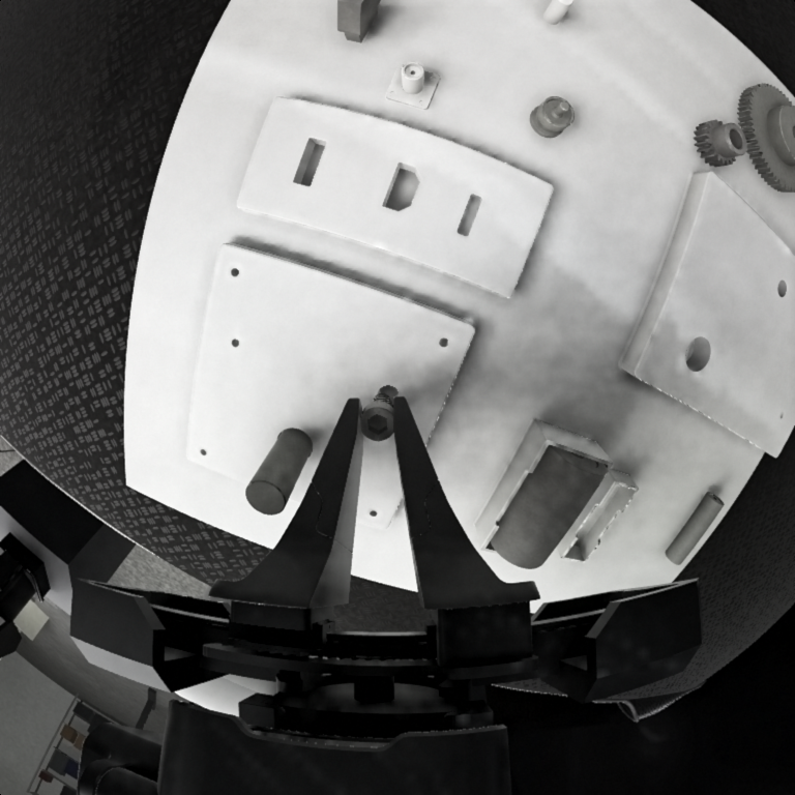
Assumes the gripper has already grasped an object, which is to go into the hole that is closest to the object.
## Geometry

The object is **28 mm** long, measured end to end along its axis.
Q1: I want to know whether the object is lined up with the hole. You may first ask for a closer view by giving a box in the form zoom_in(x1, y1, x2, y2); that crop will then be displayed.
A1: zoom_in(320, 360, 430, 470)
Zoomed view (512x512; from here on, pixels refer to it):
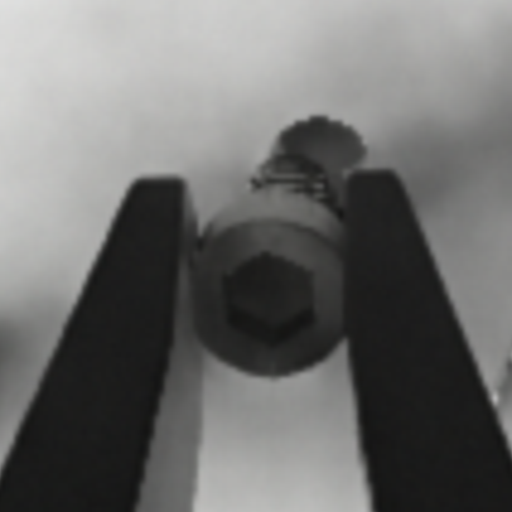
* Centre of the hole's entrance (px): [319, 165]
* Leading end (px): [289, 197]
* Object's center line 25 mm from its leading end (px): [272, 286]
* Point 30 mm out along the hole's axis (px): [295, 314]
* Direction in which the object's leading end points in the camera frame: [0.02, -0.26, 0.97]
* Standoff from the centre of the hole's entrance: 0.6 mm
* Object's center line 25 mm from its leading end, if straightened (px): [265, 321]
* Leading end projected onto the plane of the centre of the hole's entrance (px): [290, 194]

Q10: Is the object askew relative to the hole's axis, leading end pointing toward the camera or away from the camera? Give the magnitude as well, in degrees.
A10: Away, 7°

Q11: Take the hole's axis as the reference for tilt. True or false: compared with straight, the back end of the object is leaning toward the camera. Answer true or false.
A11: true

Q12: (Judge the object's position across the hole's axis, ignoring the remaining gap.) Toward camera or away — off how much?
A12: 3.2 mm away from the camera.

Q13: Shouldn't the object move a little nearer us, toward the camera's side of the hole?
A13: Yes
